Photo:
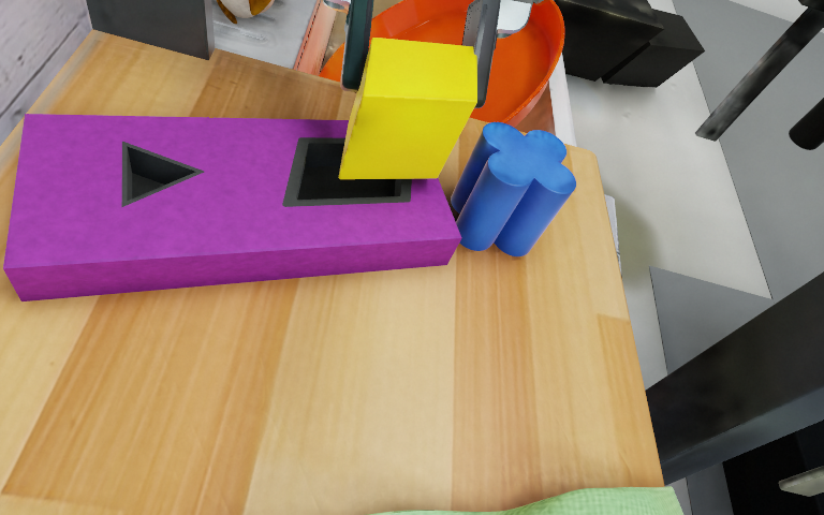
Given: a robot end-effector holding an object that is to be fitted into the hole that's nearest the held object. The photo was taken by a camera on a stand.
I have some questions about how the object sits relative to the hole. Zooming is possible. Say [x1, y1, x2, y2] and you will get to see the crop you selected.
[250, 0, 540, 290]
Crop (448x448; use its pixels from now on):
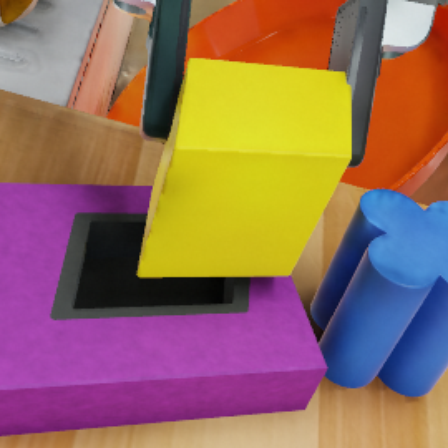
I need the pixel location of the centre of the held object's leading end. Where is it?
x=220, y=234
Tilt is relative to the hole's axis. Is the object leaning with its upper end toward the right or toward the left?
Its upper end is leaning toward the right.
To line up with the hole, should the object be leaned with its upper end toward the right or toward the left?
Its upper end should be leaned toward the left.
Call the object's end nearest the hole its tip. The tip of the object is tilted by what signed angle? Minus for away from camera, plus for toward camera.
-3°
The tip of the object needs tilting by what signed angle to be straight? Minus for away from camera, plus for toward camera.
+3°
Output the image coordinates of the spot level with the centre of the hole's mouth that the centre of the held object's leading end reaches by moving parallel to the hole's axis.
x=212, y=258
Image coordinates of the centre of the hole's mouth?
x=160, y=262
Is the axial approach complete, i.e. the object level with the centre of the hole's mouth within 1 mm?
no
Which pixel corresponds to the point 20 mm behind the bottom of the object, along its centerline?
x=243, y=175
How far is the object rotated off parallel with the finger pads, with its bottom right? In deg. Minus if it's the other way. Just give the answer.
-5
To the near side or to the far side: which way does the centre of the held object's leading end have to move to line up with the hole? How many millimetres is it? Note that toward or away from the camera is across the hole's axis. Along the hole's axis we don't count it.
7.0 mm to the near side
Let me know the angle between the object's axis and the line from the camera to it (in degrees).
46
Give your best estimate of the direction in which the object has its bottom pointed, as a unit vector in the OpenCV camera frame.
[-0.29, 0.52, 0.80]
